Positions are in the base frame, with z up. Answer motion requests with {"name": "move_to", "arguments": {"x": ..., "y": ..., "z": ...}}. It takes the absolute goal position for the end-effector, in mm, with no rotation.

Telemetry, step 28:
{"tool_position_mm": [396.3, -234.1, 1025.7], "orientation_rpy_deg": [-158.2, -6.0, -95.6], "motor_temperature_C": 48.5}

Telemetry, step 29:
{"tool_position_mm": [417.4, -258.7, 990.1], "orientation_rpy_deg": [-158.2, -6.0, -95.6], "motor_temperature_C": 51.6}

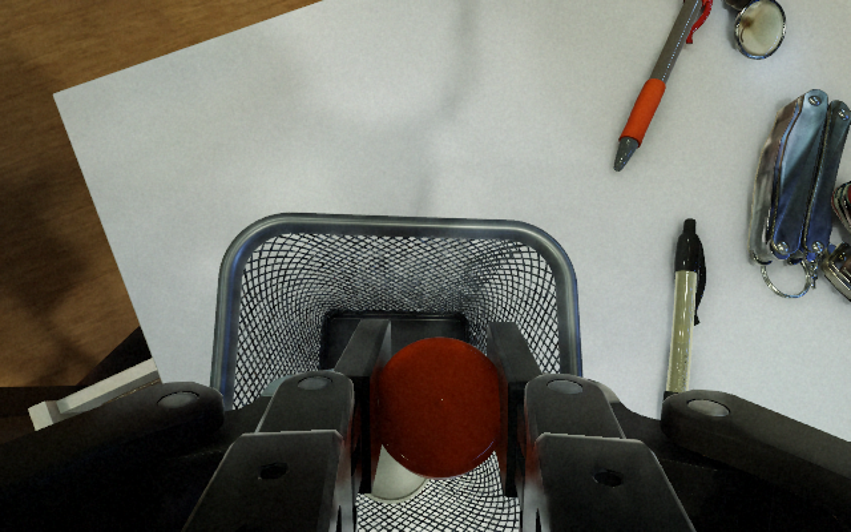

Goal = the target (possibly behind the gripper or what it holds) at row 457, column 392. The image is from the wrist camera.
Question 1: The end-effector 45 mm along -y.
{"name": "move_to", "arguments": {"x": 417.4, "y": -303.7, "z": 990.1}}
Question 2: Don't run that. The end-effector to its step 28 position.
{"name": "move_to", "arguments": {"x": 396.3, "y": -234.1, "z": 1025.7}}
